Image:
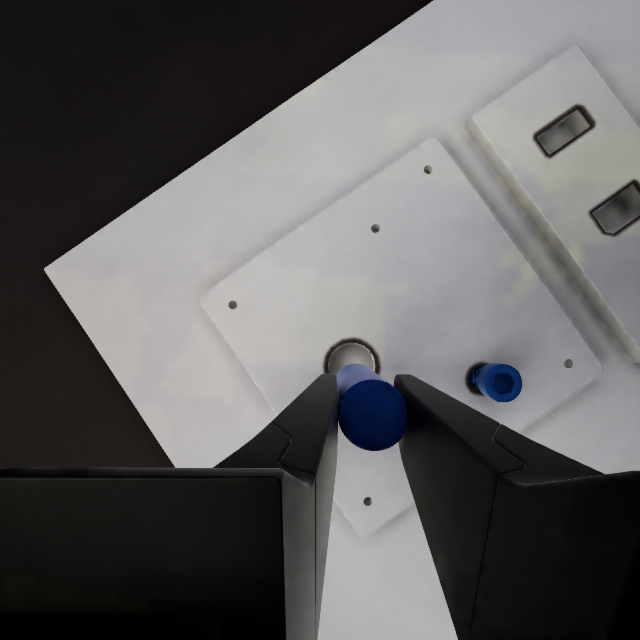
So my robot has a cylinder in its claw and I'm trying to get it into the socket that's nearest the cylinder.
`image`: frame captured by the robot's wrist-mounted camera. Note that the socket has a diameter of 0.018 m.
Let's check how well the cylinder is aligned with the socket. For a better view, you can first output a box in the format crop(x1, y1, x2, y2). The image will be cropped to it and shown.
crop(290, 340, 410, 460)
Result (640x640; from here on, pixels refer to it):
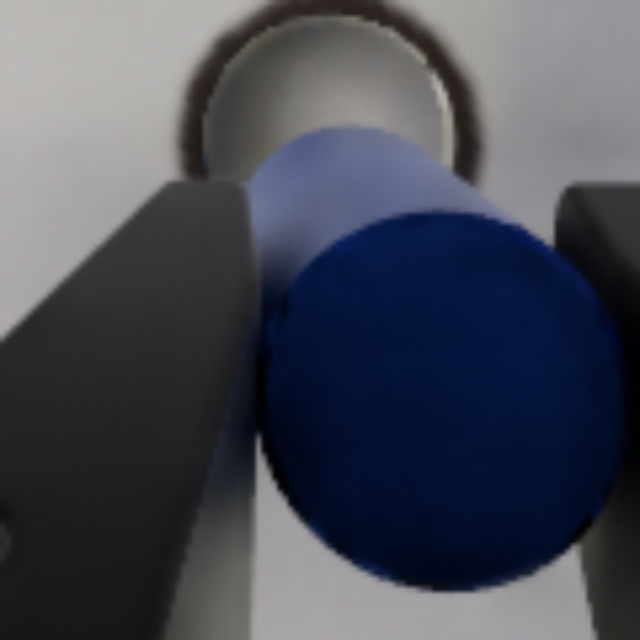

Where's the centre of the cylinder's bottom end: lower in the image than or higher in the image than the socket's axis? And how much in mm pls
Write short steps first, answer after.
Leading end at (353, 249), socket at (329, 141)
Gap along the axis ≈ 15.4 mm
Pushed straight in, it lands at (338, 220)
Its miss has a component of 78.4 px toward the bottom of the picture
Scale that way ≈ 14.15 px/mm
Offset = 78.4 / 14.15 = 5.5 mm
Answer: Lower, 5.5 mm

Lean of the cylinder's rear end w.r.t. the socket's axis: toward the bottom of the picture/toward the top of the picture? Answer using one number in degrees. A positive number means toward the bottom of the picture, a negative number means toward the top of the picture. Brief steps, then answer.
Leading end at (353, 249)
30 mm back along its center line: (400, 326)
If it were straight, that would be at (394, 331)
The difference has a component of 5.1 px toward the top of the picture
At about 20.13 px/mm, that's 5.1 / 20.13 = 0.3 mm
Its rear end leans asin(0.3 / 30) = 1° that way, so its leading end points toward the bottom of the picture
Answer: -1

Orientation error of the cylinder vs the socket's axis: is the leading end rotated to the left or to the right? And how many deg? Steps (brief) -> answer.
Leading end at (353, 249)
30 mm back along its center line: (400, 326)
If it were straight, that would be at (394, 331)
The difference has a component of 6.6 px to the right
At about 20.07 px/mm, that's 6.6 / 20.07 = 0.3 mm
Its rear end leans asin(0.3 / 30) = 1° that way, so its leading end points to the left
Answer: Left, 1°
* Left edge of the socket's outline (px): (201, 141)
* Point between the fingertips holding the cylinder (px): (366, 285)
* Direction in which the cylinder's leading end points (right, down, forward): [0.01, 0.04, 1.00]
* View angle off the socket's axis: 6°
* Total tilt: 1°
